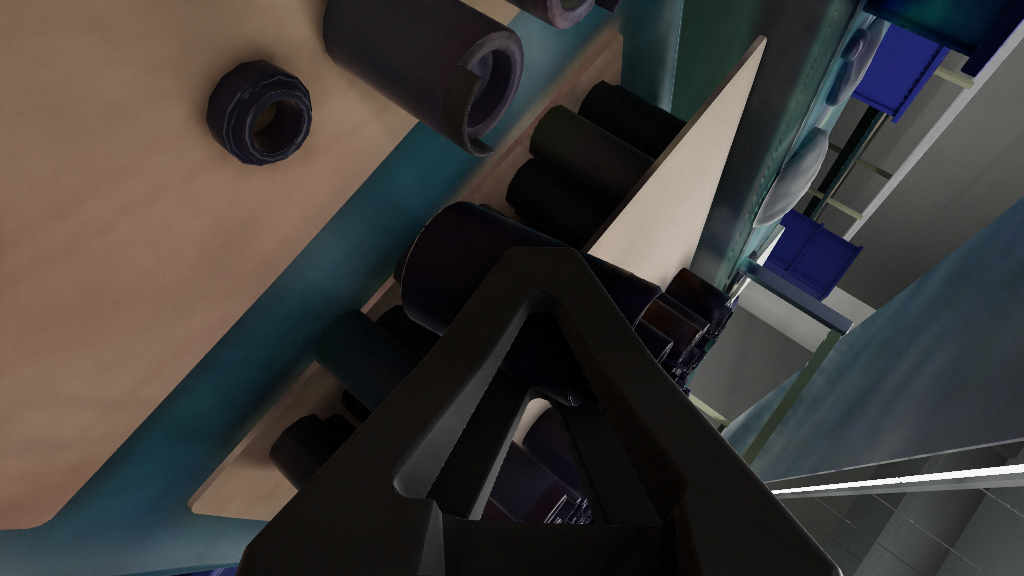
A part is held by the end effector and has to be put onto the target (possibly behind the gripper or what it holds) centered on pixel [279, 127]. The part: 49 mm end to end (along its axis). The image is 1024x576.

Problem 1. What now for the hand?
Swing the part's rear end 9.5° toward the bottom of the picture and 3.5° to the far side, pivoting on its leading end. Shift the part 2 mm toward the top of the picture and 11 mm to the near side. Then guide it straight on.
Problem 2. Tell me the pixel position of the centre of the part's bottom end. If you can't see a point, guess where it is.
(442, 261)
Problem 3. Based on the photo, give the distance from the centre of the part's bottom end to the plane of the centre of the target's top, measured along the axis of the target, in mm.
51
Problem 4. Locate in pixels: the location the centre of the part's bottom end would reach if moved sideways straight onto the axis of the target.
(430, 240)
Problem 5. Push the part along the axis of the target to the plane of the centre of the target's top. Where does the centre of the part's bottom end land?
(299, 154)
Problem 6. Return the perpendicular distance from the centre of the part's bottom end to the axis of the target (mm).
11
